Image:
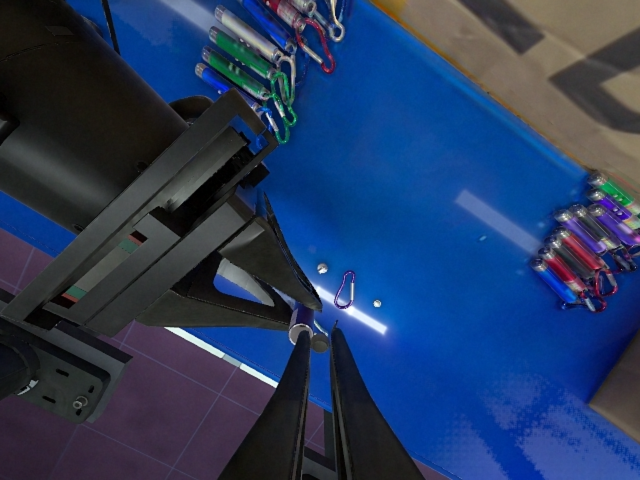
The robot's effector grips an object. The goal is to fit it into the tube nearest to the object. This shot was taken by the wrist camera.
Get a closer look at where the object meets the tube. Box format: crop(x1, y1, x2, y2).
crop(270, 290, 380, 400)
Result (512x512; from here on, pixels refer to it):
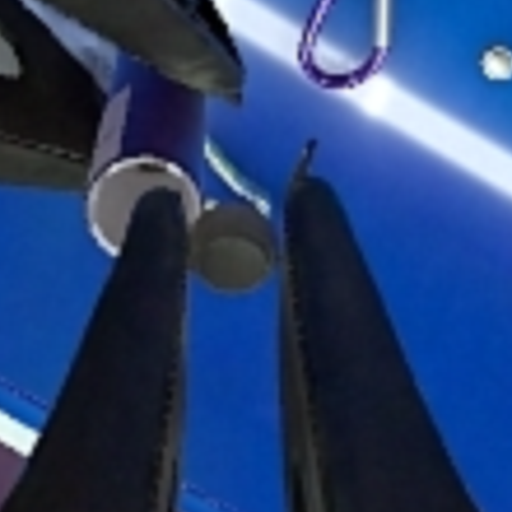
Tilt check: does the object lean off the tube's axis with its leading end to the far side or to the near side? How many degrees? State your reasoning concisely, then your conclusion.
Leading end at x=233, y=236
10 mm back along its center line: x=232, y=320
If it were straight, that would be at x=233, y=305
The difference has a component of 15.9 px to the far side
At about 10.18 px/mm, that's 15.9 / 10.18 = 1.6 mm
Its tail end leans asin(1.6 / 10) = 9° that way, so its leading end points to the near side
Answer: near side, 9 degrees
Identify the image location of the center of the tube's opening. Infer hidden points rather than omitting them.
x=144, y=209
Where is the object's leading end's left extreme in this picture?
x=188, y=234
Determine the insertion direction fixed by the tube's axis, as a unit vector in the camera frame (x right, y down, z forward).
[-0.01, -0.16, 0.99]
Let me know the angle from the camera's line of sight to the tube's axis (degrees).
33 degrees
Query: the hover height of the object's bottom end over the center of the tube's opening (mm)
8.3 mm
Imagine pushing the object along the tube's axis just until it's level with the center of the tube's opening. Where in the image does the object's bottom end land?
x=232, y=189
